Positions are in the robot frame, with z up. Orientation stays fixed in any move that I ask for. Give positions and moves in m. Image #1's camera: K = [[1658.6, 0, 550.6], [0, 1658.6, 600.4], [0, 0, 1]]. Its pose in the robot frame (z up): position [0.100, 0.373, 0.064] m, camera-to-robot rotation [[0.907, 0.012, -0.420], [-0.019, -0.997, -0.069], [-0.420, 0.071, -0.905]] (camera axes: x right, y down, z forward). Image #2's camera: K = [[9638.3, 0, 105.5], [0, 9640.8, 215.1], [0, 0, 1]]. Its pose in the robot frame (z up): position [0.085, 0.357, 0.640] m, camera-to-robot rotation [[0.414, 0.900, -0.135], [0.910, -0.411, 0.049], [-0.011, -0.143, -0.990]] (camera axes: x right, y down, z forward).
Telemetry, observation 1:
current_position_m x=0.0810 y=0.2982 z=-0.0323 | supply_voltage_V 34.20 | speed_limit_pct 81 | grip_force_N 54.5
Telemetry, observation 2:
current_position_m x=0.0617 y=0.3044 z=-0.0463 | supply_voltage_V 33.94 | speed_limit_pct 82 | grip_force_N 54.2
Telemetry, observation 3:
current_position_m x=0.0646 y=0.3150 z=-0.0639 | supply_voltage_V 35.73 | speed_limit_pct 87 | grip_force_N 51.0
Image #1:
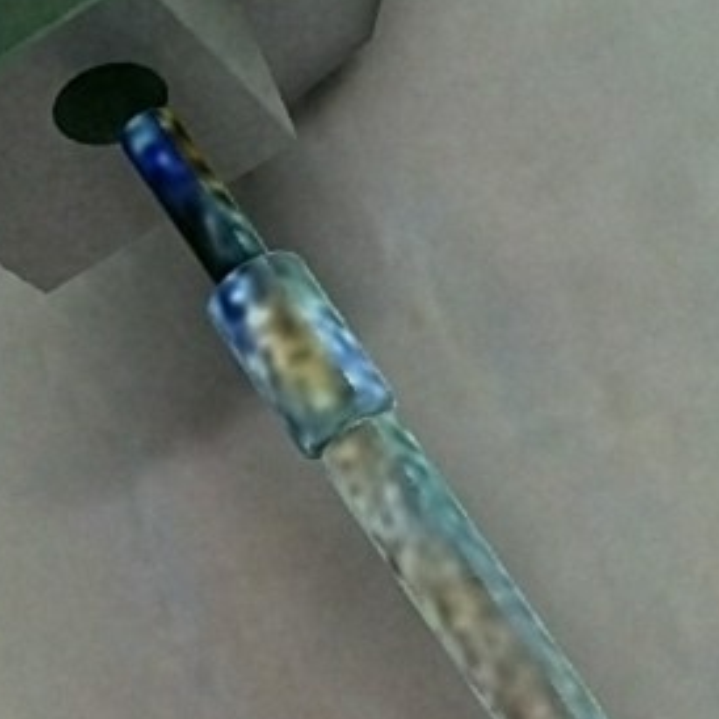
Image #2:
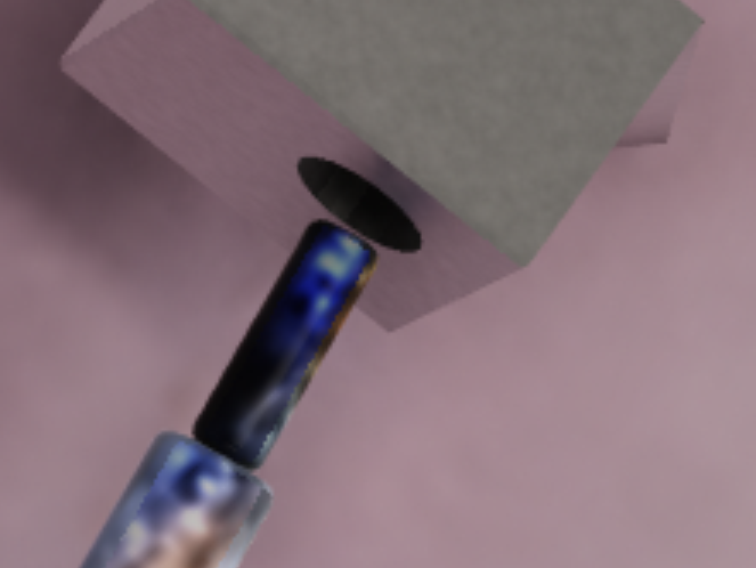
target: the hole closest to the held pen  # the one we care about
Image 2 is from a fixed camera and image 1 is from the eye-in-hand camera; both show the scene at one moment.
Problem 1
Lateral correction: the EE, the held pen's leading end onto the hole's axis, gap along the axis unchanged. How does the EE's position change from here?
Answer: x=-0.0007 y=0.0004 z=0.0033

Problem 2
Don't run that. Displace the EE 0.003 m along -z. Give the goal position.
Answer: x=0.0646 y=0.3150 z=-0.0669
